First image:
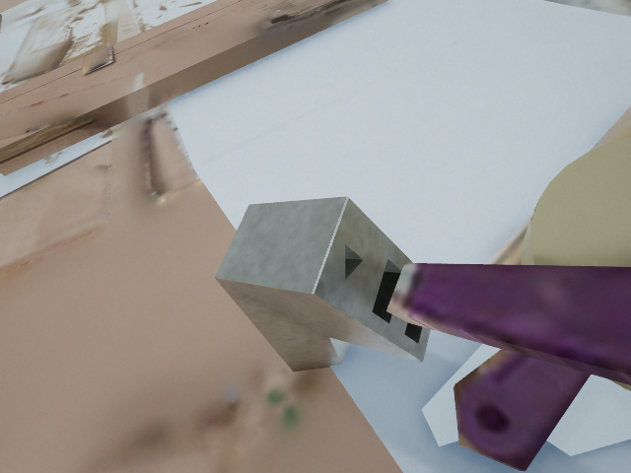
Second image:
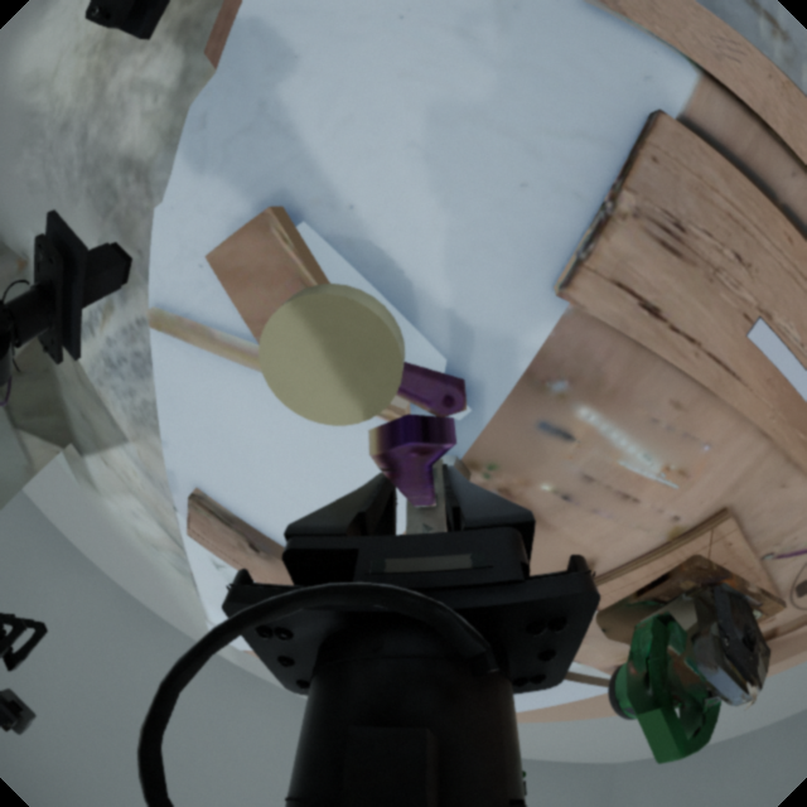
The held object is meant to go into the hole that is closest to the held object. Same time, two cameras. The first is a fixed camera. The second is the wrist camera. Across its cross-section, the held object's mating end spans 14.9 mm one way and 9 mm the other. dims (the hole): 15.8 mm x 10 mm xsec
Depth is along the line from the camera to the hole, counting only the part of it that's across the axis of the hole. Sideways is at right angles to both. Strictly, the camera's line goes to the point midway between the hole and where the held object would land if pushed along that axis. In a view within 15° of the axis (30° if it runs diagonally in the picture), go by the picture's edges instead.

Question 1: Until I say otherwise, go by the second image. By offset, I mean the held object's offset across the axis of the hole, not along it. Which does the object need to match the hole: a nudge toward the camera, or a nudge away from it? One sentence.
It needs a nudge away from the camera.

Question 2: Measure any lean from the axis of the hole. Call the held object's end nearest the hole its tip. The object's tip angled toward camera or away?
away

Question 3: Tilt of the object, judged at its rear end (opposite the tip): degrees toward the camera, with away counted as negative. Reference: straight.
13°

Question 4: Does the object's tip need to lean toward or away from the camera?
It needs to lean toward the camera.
